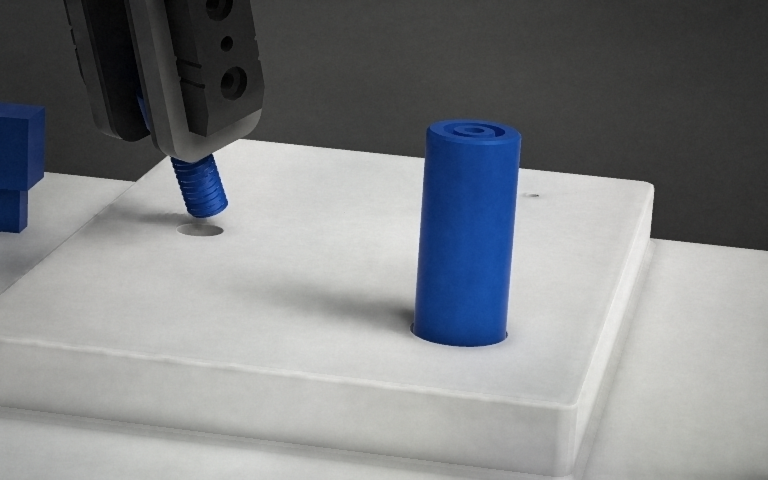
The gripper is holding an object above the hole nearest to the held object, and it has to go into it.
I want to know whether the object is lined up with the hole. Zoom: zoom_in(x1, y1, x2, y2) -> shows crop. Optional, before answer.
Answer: zoom_in(150, 130, 270, 250)
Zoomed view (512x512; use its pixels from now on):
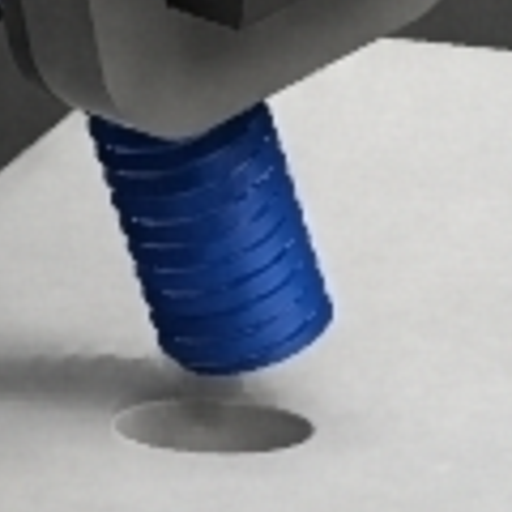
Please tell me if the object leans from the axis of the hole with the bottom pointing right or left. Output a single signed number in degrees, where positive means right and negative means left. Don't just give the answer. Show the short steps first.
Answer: Bottom at (247, 329)
10 mm back along its center line: (188, 147)
If it were straight, that would be at (255, 119)
The difference has a component of 66.0 px left
At about 21.98 px/mm, that's 66.0 / 21.98 = 3.0 mm
Its back end leans asin(3.0 / 10) = 17° that way, so its bottom points right
Answer: 17
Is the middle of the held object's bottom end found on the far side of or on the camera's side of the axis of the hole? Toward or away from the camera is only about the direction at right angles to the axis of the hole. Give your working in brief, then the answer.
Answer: Bottom at (247, 329), hole at (213, 423)
Gap along the axis ≈ 3.6 mm
Pushed straight in, it lands at (244, 403)
Its miss has a component of 21.3 px away from the camera
Scale that way ≈ 6.01 px/mm
Offset = 21.3 / 6.01 = 3.5 mm
Answer: Far side
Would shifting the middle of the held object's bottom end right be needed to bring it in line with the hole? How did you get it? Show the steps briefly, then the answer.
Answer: Bottom at (247, 329), hole at (213, 423)
Gap along the axis ≈ 3.6 mm
Pushed straight in, it lands at (244, 403)
Its miss has a component of 29.8 px right
Scale that way ≈ 21.83 px/mm
Offset = 29.8 / 21.83 = 1.4 mm
Answer: No
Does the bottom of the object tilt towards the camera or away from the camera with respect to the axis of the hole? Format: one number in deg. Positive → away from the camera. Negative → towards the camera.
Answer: 15
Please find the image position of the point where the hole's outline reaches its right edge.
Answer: (312, 427)
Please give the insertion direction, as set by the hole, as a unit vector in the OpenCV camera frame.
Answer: [-0.06, 0.96, 0.28]
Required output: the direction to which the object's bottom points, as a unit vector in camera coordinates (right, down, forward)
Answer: [0.23, 0.82, 0.52]
